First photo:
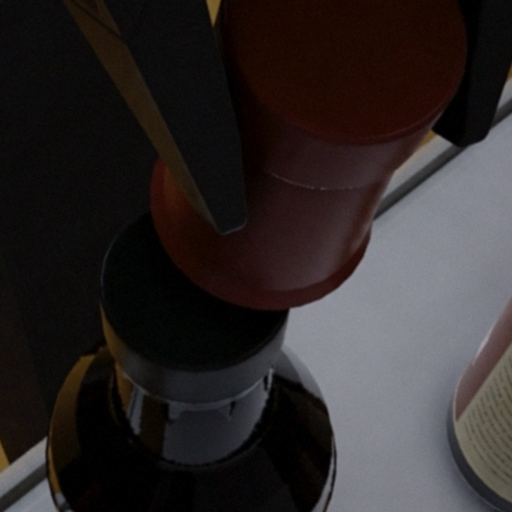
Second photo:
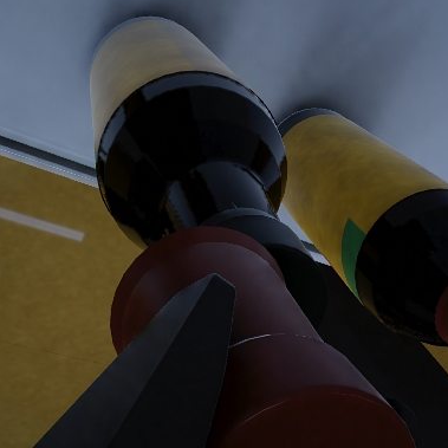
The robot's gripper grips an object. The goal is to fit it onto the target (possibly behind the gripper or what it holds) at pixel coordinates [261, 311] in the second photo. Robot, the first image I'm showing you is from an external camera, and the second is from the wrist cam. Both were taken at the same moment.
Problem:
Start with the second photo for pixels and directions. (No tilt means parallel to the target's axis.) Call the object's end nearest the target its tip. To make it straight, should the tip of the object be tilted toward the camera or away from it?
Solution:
The tip should be tilted 8° toward the camera.

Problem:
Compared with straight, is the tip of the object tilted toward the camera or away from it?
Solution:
The tip is tilted 8° away from the camera.

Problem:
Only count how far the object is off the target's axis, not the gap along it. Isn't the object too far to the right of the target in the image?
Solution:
No

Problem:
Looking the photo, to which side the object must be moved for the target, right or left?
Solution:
Right

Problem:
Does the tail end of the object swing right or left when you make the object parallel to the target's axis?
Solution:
Left

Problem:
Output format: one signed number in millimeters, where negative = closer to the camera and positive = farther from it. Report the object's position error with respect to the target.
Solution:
-10.5

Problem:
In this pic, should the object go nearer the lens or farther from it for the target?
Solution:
Farther
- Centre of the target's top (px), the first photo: (196, 279)
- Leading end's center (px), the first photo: (263, 203)
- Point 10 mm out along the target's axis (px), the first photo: (197, 253)
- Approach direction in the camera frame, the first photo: [-0.06, 0.34, 0.94]
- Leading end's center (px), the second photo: (202, 315)
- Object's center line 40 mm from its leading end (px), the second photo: (265, 423)
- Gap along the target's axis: 7.1 mm
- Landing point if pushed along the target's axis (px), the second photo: (196, 297)
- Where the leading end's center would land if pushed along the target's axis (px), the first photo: (260, 222)

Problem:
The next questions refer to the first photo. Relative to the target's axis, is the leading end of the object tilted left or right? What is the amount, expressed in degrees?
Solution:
Left, 8°

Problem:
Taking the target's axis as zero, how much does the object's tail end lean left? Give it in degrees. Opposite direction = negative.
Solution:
-8
